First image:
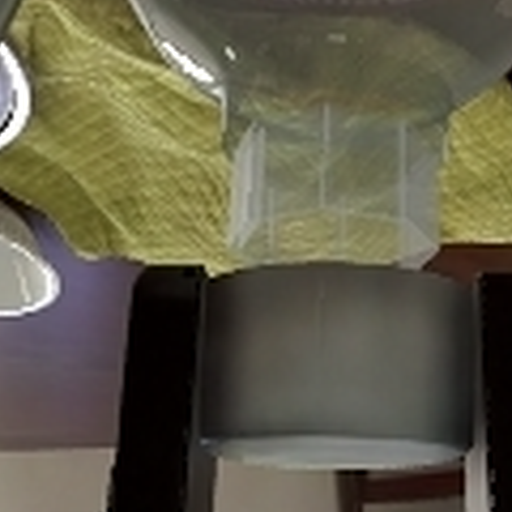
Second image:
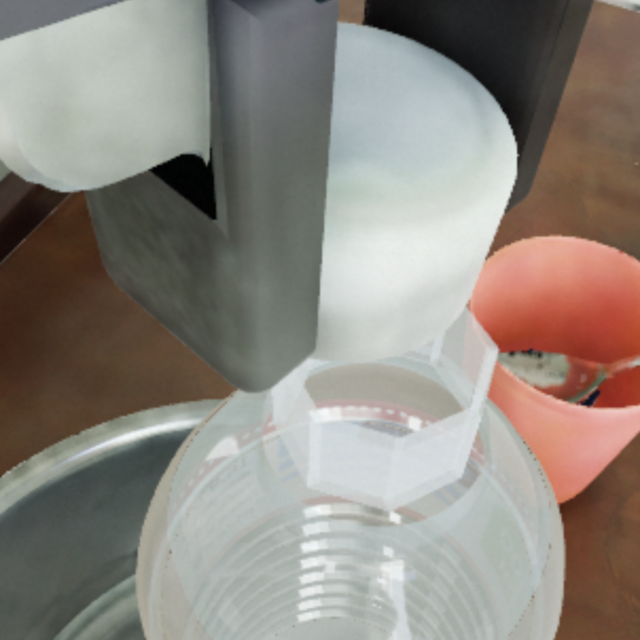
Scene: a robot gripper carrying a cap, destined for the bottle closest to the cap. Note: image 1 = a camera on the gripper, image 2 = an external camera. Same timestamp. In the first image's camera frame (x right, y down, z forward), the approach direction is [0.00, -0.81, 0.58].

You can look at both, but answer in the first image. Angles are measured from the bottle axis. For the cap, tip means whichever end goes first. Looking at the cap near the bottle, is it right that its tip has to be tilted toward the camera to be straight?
No
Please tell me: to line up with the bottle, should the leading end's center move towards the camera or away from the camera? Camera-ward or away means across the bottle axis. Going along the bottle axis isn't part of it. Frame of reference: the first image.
away
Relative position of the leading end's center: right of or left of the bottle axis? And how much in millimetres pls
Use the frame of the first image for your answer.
0.3 mm right
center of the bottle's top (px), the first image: x=332, y=250
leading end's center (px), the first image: x=334, y=299
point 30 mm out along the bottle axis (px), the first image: x=327, y=504
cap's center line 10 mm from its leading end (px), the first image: x=332, y=391
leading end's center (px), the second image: x=335, y=242
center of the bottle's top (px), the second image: x=388, y=352
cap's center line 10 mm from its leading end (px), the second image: x=349, y=171
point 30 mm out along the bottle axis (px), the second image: x=424, y=117
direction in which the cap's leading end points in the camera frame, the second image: [-0.23, 0.59, 0.77]
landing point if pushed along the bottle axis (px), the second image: x=332, y=304
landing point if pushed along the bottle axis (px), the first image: x=335, y=218
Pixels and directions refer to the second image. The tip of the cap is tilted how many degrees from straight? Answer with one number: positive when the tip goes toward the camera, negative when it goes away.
-3.7°
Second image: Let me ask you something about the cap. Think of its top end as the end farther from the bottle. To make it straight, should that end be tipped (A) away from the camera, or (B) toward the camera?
A
